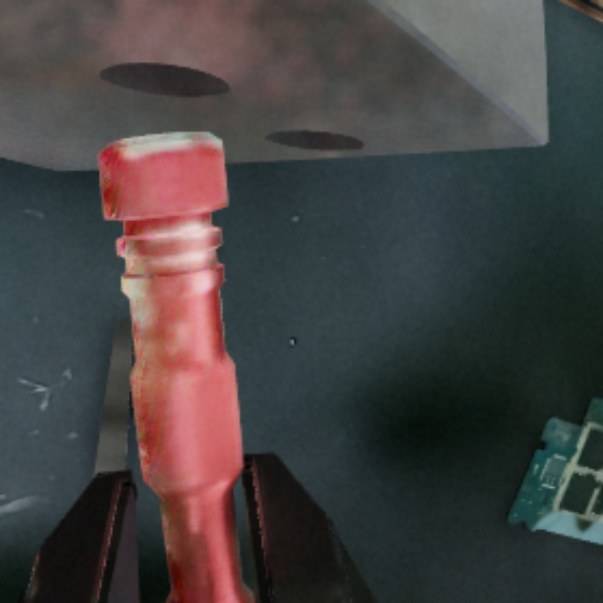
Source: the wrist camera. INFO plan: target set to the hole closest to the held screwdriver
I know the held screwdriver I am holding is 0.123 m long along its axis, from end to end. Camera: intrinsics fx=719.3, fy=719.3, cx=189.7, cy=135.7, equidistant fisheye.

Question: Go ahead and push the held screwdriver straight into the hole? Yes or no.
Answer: No. Tilt the held screwdriver's tail end 12.1 degrees left and 5.7 degrees closer to the camera, pivoting on its leading end. Then slide it straight in.
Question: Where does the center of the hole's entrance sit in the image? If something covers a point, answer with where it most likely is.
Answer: (165, 81)
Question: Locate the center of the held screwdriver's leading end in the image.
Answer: (159, 138)
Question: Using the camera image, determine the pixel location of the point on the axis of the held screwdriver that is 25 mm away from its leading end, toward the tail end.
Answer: (180, 335)
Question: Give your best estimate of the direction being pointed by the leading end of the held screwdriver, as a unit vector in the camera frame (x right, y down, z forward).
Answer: [-0.10, -0.99, 0.09]
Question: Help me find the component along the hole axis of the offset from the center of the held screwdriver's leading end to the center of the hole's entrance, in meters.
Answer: 0.008
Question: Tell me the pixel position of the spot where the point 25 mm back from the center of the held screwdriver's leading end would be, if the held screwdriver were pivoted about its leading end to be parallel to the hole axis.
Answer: (138, 337)
